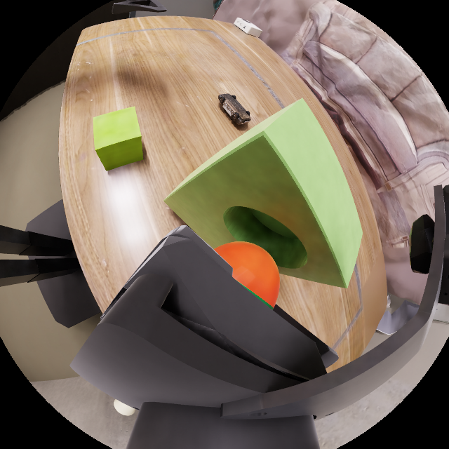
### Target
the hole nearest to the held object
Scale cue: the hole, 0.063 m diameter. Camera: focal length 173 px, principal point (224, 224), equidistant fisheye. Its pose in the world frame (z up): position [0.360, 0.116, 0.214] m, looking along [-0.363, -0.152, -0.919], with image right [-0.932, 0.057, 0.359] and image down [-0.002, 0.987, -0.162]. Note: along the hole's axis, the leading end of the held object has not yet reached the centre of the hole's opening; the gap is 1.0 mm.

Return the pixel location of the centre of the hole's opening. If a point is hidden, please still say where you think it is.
(262, 241)
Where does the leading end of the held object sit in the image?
(261, 250)
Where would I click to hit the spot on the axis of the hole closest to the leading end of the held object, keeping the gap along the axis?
(261, 242)
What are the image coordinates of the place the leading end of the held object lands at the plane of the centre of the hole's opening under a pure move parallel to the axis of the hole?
(262, 249)
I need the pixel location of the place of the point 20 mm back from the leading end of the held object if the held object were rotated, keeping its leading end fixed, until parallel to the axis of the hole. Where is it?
(246, 273)
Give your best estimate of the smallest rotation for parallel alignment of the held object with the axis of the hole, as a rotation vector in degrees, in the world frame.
[4, -3, 0]
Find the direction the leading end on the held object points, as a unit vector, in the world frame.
[-0.66, -0.74, 0.09]
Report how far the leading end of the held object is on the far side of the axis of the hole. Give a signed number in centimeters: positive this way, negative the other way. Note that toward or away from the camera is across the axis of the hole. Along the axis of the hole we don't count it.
1.1
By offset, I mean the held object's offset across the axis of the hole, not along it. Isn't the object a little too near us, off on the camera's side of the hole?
No
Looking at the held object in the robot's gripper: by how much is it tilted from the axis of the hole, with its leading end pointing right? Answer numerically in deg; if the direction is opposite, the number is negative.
2
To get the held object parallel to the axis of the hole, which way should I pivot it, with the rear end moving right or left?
right
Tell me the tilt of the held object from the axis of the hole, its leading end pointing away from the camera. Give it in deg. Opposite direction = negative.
-4
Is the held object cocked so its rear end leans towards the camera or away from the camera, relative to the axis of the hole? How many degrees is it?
away, 4°
